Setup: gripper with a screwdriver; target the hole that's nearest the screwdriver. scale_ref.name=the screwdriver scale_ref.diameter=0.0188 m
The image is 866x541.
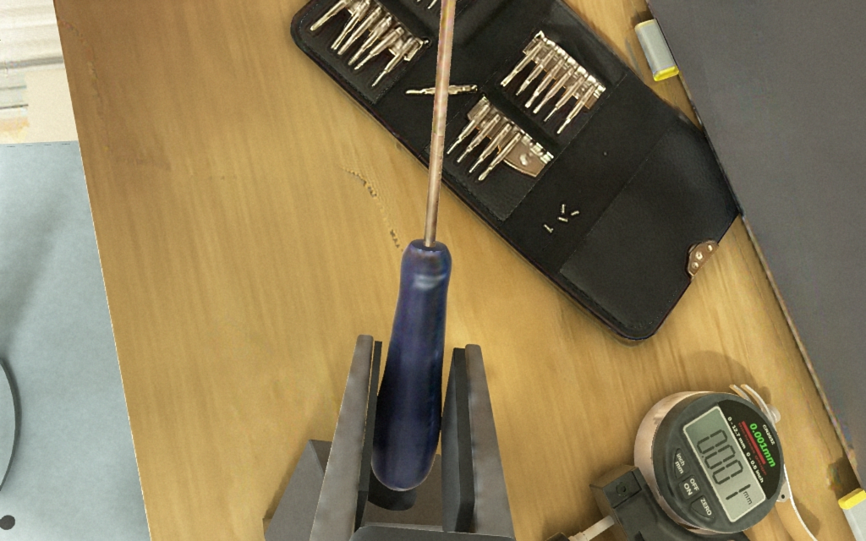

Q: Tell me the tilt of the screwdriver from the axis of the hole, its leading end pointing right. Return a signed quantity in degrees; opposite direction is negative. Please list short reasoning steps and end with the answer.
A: Leading end at [399, 480]
50 mm back along its center line: [416, 321]
If it were straight, that would be at [476, 331]
The difference has a component of 57.9 px left
At about 3.86 px/mm, that's 57.9 / 3.86 = 15.0 mm
Its tail end leans asin(15.0 / 50) = 17° that way, so its leading end points right
Answer: 17

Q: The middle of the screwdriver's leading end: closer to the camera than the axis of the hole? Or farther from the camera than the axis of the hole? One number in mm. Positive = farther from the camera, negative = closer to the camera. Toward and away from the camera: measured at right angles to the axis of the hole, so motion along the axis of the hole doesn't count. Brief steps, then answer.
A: Leading end at [399, 480], hole at [383, 484]
Gap along the axis ≈ 12.0 mm
Pushed straight in, it lands at [382, 513]
Its miss has a component of 26.1 px closer to the camera
Scale that way ≈ 1.97 px/mm
Offset = 26.1 / 1.97 = 13.2 mm
Answer: -13.2

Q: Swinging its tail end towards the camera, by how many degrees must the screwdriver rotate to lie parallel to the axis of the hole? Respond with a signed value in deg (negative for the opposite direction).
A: -8

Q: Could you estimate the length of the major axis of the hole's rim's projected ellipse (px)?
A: 75

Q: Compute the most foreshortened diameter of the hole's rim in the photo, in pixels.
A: 42

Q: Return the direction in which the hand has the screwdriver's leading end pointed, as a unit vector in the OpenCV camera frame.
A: [-0.10, 0.92, 0.37]

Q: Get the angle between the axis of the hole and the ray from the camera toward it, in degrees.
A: 57
